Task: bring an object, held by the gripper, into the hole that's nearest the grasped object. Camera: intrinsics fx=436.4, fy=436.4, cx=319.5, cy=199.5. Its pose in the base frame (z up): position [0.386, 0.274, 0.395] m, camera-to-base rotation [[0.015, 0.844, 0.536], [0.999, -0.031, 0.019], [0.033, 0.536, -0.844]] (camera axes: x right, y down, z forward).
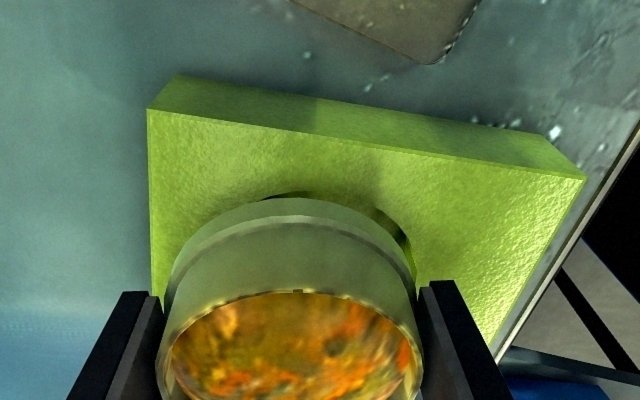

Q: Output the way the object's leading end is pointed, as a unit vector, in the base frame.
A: [0.00, -0.02, -1.00]
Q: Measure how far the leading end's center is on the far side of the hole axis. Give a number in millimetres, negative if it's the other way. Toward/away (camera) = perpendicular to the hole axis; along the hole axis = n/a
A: -7
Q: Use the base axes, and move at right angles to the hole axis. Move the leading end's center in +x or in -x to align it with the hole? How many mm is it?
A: +x, 7 mm
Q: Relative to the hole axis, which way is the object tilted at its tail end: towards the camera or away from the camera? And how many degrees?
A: 0 degrees
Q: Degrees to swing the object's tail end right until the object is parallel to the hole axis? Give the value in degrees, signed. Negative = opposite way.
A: -1
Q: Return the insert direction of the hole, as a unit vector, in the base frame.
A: [0.00, 0.00, -1.00]
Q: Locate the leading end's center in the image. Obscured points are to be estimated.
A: [292, 296]
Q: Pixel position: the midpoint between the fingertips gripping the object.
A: [292, 324]
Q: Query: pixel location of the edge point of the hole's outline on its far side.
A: [308, 353]
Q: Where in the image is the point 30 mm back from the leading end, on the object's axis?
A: [292, 381]
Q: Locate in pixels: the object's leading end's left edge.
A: [171, 298]
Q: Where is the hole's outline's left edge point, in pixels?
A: [200, 283]
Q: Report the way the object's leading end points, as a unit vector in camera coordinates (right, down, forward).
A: [-0.05, -0.53, 0.84]
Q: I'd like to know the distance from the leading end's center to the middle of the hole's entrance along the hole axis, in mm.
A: 14 mm
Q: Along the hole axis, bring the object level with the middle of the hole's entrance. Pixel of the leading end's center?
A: [293, 266]
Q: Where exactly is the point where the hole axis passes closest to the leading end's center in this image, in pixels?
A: [310, 312]
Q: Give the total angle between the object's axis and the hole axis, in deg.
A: 1 degree
